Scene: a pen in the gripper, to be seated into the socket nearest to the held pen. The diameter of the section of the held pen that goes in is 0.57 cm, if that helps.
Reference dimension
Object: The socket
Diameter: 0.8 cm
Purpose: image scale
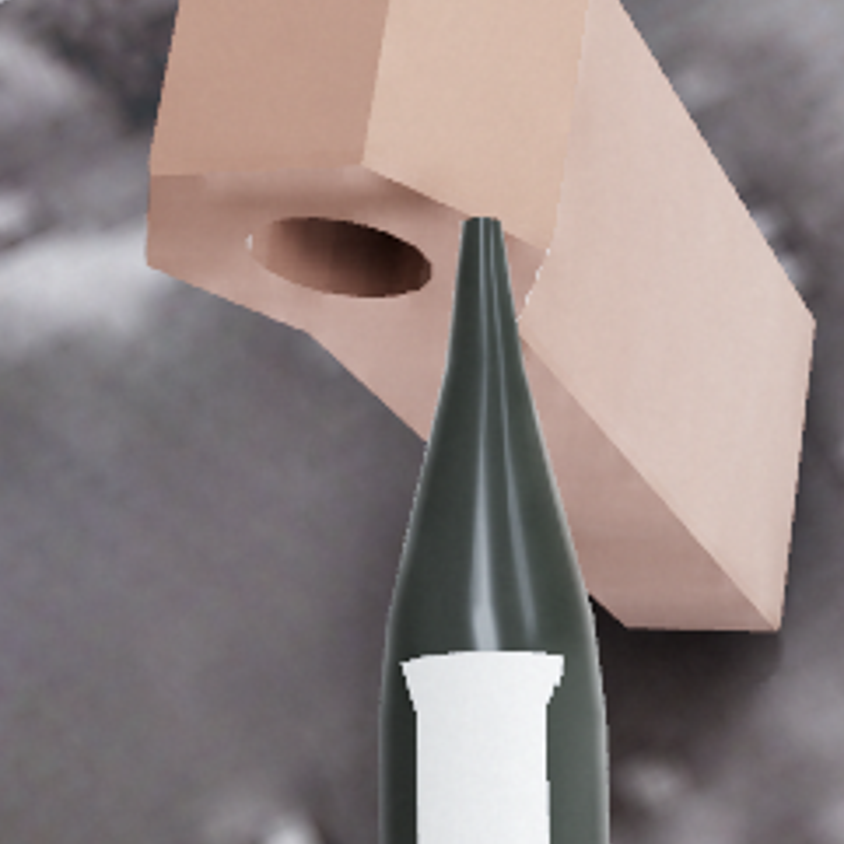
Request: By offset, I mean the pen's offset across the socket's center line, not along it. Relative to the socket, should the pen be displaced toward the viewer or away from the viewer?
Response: Away from the viewer
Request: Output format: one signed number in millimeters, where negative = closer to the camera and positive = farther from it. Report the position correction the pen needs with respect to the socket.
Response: 9.1
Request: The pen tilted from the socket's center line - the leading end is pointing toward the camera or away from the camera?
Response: toward
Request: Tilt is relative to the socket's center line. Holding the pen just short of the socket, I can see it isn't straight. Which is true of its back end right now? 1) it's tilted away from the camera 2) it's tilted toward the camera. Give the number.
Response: 1
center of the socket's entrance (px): (339, 258)
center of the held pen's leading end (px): (481, 223)
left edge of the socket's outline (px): (245, 243)
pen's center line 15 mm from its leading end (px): (489, 595)
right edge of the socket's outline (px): (433, 274)
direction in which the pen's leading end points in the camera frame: [-0.02, -0.98, 0.18]
